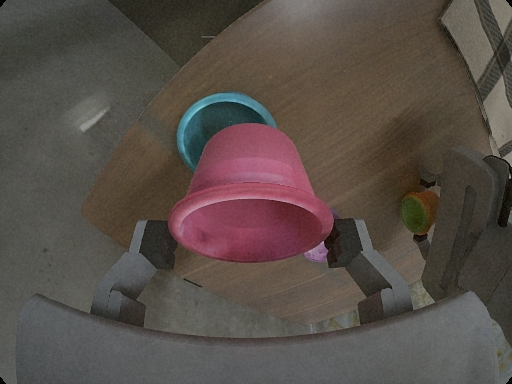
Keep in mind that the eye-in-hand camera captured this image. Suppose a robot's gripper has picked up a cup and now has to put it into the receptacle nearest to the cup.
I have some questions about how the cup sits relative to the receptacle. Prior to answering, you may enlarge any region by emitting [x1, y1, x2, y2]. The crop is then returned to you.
[110, 20, 360, 270]
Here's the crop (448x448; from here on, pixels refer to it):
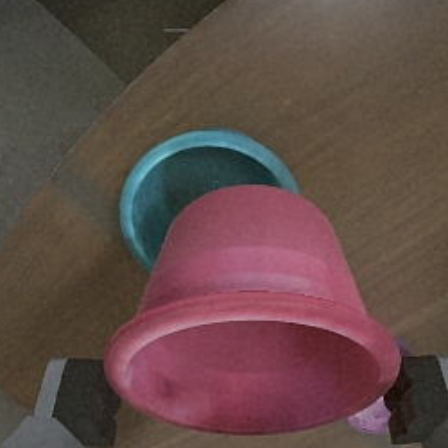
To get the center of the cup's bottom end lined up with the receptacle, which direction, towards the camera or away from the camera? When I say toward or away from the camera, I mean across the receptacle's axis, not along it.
away
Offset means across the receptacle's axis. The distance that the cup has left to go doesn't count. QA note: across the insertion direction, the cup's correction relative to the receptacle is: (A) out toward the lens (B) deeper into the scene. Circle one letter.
B
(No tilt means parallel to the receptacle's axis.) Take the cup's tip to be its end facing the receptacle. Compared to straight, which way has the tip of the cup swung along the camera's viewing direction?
Toward the camera
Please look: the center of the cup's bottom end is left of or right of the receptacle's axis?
right
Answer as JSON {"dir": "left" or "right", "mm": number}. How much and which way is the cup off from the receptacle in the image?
{"dir": "right", "mm": 15.0}
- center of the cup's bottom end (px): (250, 252)
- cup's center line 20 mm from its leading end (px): (251, 304)
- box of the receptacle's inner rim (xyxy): [131, 146, 289, 287]
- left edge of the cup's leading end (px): (165, 247)
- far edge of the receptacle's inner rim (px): (207, 287)
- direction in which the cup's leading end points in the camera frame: [-0.02, -0.81, 0.59]
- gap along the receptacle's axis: 36.6 mm
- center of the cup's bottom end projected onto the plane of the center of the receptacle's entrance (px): (249, 201)
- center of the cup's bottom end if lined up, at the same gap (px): (201, 277)
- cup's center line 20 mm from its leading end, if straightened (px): (251, 292)
